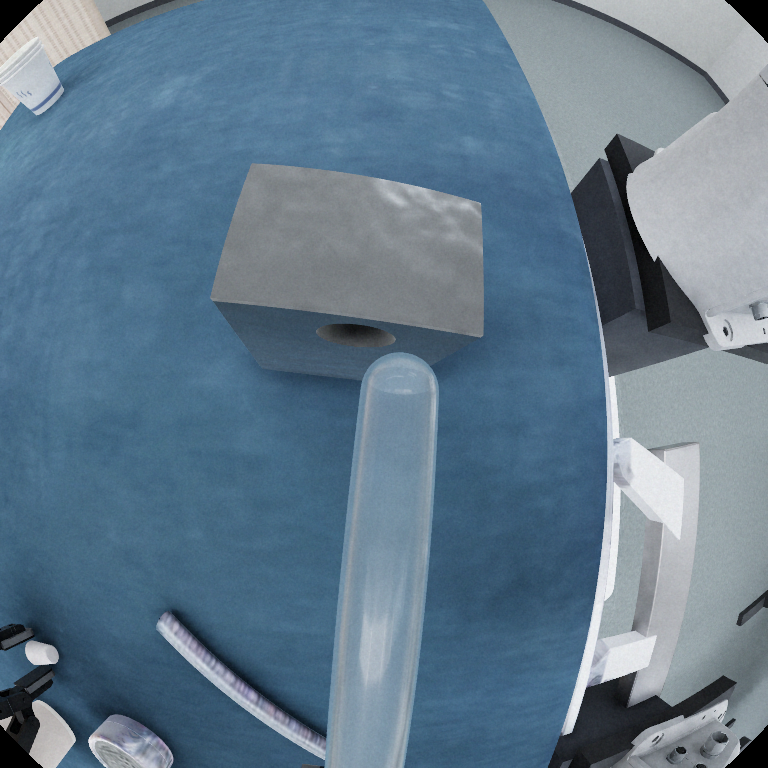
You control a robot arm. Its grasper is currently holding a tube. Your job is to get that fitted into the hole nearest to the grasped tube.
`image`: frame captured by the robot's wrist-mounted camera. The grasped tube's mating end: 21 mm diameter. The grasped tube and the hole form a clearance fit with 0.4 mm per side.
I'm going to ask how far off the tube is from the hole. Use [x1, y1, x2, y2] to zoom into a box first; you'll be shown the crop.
[140, 240, 580, 680]
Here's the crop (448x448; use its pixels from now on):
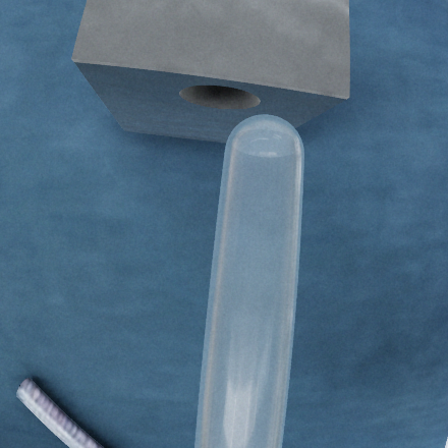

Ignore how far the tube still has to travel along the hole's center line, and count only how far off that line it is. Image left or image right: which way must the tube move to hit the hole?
Image left

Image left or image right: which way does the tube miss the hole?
Image right

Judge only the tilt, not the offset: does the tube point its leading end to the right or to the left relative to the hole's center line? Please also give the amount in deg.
Right, 1 degree

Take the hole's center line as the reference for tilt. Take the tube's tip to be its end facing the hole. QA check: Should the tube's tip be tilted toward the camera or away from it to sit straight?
The tip should be tilted 13° toward the camera.

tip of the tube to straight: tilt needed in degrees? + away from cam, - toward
-13°

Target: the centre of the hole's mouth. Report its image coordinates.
[219, 98]

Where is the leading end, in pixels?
[267, 118]

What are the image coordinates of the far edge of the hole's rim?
[221, 108]

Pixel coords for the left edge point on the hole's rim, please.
[179, 95]

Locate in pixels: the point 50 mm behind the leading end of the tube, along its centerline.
[251, 308]

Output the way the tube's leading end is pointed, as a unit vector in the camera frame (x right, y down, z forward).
[0.09, -0.92, 0.38]

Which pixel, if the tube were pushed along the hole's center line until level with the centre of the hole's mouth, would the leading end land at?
[268, 105]

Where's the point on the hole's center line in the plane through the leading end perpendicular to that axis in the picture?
[218, 111]
